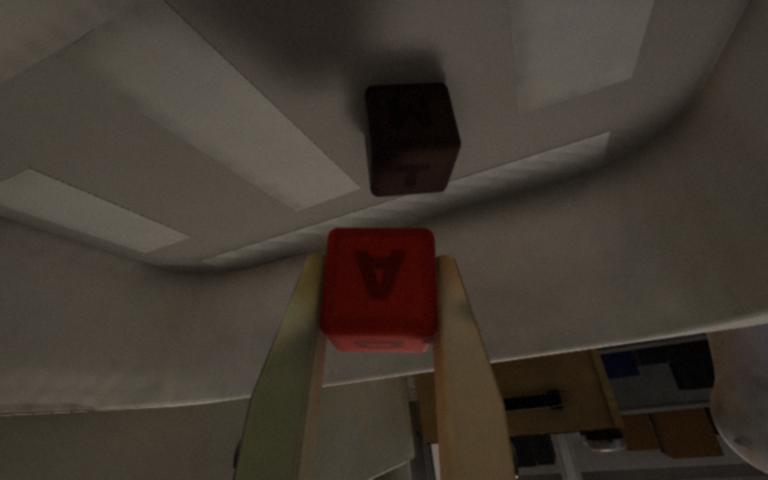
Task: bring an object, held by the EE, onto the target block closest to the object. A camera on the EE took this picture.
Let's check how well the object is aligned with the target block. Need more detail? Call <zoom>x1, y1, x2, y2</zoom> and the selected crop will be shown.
<zoom>200, 130, 530, 460</zoom>
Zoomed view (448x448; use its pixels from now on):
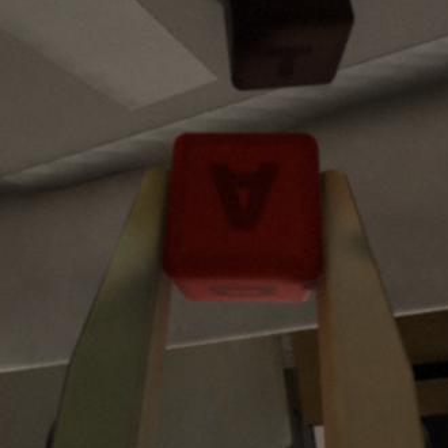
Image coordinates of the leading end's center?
(247, 158)
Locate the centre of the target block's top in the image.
(289, 61)
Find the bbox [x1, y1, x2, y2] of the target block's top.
[235, 23, 355, 93]
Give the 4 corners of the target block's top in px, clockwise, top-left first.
(237, 31), (355, 23), (332, 86), (235, 93)
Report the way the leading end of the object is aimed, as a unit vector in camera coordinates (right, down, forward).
[0.02, -0.90, 0.44]
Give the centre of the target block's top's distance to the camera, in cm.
15.2 cm
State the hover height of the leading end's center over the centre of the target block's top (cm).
3.2 cm
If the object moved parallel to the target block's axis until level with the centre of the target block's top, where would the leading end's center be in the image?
(235, 58)
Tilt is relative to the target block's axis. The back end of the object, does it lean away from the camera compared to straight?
No
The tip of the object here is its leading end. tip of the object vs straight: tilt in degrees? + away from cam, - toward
+2°
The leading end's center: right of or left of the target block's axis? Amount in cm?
Left, 1.6 cm
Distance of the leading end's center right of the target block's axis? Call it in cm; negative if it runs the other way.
-1.6
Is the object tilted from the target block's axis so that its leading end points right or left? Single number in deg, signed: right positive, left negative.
7
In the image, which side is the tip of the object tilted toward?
Right
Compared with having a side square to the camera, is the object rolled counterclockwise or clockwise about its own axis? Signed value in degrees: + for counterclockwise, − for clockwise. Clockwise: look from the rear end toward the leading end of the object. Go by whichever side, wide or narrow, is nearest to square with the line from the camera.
2
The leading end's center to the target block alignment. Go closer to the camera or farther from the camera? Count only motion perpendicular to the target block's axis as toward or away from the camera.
Farther
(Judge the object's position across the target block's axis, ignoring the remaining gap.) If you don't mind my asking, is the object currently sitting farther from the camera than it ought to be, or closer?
closer
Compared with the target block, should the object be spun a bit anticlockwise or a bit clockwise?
clockwise
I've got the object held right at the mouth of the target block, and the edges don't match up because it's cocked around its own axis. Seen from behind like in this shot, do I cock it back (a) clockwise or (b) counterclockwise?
a
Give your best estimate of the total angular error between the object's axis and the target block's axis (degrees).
8°
